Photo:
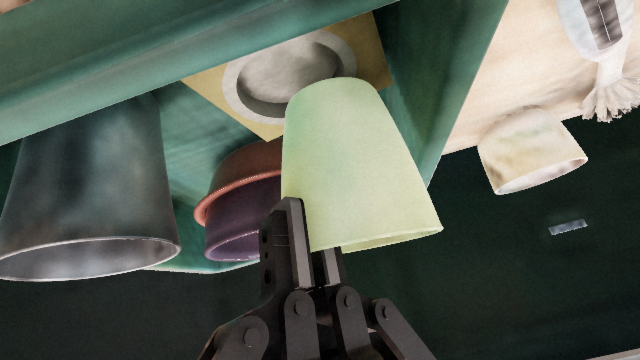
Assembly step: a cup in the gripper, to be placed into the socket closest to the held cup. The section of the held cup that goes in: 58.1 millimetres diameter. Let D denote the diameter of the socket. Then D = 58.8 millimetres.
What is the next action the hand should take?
Tilt the cup's back end 4° right and 5° towards the camera, pivoting on its leading end. Move the cup 18 mm left and 16 mm towards the camera. Then guide it straight in.
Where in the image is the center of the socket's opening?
(292, 85)
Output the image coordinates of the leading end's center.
(330, 104)
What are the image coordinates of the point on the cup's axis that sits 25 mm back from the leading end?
(339, 143)
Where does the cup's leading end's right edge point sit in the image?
(375, 94)
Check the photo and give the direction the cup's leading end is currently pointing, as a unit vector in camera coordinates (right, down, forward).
[-0.18, -0.94, 0.29]
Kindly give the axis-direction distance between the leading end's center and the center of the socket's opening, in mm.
8
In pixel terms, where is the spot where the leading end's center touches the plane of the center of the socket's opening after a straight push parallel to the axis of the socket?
(327, 94)
